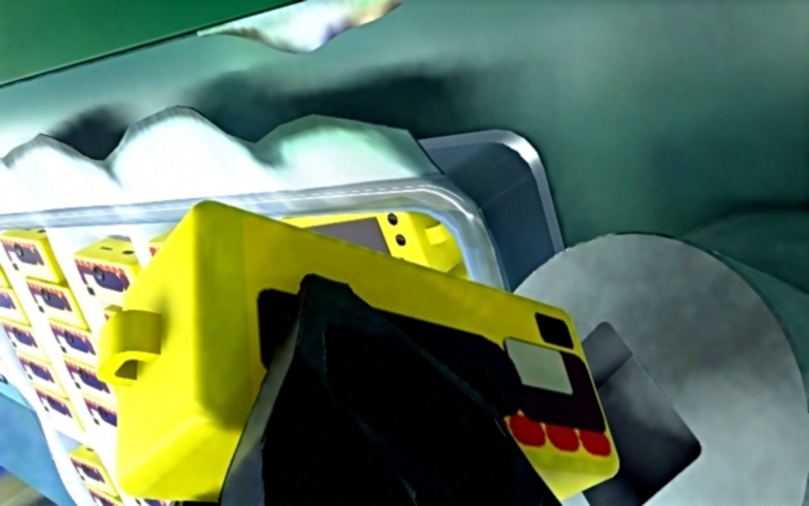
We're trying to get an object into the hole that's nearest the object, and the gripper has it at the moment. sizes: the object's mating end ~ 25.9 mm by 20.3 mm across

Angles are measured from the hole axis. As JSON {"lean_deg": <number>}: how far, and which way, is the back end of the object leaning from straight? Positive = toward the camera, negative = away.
{"lean_deg": -2.5}
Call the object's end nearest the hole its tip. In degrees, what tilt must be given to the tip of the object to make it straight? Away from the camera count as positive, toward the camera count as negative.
+2.5°
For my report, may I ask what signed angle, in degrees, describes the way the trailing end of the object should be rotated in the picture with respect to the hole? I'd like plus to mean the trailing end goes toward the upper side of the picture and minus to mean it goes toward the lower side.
-1.9°
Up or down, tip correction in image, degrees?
Up 1.9°
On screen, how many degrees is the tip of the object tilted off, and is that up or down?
1.9°, down
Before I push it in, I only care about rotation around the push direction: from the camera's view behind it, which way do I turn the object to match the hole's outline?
Counterclockwise
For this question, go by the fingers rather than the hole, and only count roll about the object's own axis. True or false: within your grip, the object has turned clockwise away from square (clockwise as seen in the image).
True
